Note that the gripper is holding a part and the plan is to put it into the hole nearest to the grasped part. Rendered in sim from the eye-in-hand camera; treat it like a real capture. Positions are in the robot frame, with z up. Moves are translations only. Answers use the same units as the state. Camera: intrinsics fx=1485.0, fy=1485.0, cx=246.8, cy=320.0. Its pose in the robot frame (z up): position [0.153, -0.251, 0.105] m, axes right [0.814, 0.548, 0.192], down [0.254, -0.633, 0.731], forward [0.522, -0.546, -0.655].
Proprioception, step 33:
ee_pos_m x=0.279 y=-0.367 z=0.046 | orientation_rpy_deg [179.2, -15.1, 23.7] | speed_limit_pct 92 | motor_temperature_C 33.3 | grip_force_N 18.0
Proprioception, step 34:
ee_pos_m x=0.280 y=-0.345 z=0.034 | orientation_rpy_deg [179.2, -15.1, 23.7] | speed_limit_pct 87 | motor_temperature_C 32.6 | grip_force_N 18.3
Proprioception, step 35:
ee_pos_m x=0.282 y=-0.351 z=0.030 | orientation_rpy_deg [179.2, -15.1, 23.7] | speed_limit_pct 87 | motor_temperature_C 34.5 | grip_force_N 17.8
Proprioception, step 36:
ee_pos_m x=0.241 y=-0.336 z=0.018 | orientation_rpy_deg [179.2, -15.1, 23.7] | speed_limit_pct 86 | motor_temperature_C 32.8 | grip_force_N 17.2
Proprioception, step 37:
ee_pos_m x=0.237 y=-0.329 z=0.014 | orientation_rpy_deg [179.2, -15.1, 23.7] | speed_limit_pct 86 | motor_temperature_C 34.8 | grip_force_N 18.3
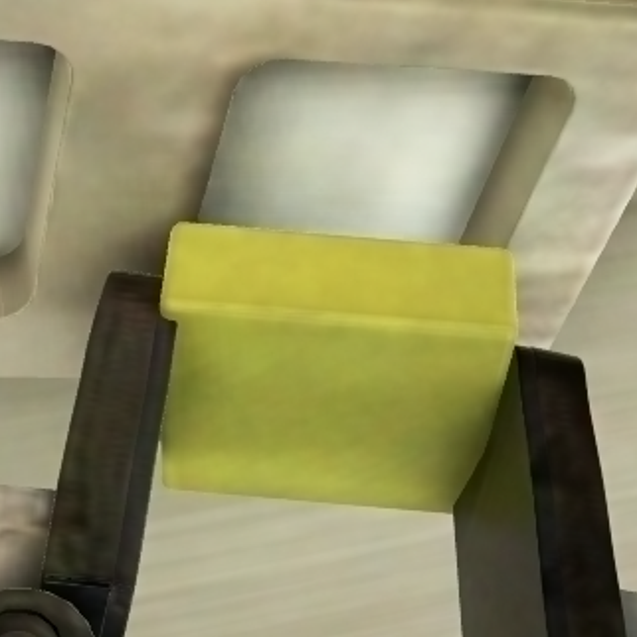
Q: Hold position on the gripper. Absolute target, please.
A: x=0.237 y=-0.329 z=0.014
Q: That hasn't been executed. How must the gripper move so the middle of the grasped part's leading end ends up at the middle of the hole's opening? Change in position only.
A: x=0.003 y=0.008 z=-0.012
